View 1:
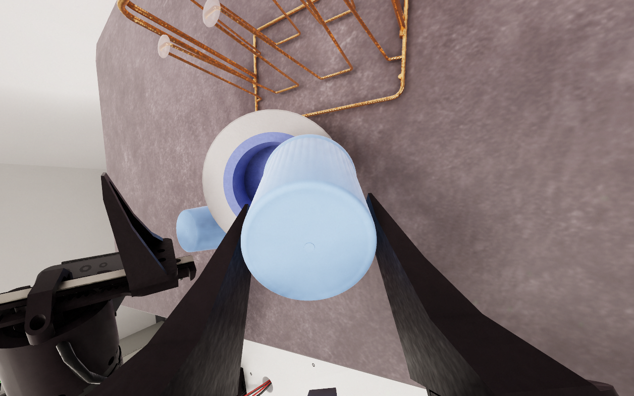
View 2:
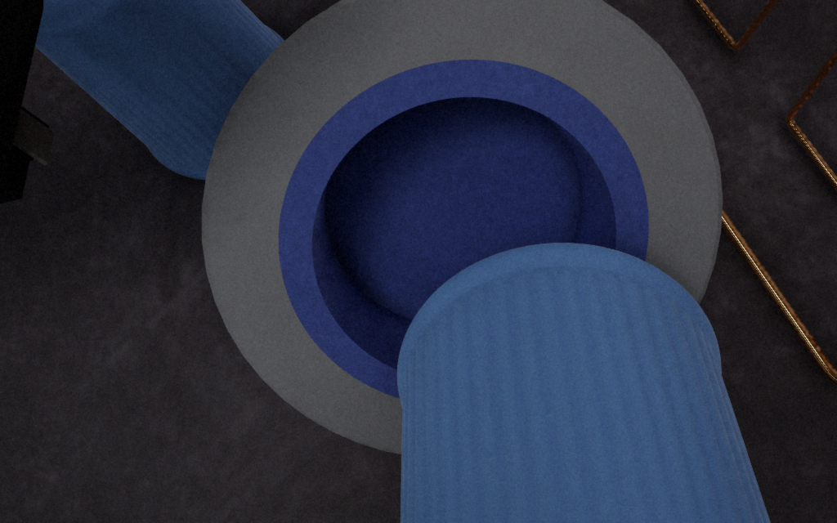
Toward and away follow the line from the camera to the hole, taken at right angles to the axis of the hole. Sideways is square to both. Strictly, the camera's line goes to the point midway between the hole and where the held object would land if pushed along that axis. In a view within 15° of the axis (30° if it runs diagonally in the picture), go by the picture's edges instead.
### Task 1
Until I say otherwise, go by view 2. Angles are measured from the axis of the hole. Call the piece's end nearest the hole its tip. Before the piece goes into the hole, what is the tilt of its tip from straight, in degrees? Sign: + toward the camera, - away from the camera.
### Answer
+2°
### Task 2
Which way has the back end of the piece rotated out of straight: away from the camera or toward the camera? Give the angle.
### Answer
Away from the camera, 2°
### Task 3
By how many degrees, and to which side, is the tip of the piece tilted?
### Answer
9° to the right
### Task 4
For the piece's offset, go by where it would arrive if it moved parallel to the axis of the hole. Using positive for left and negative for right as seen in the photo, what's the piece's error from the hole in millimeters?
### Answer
-9.9 mm
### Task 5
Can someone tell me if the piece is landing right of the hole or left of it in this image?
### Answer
It's landing right of it.
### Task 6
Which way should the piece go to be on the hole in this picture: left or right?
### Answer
left
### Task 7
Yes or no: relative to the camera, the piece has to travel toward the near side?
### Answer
Yes
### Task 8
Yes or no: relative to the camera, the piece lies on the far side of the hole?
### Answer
Yes
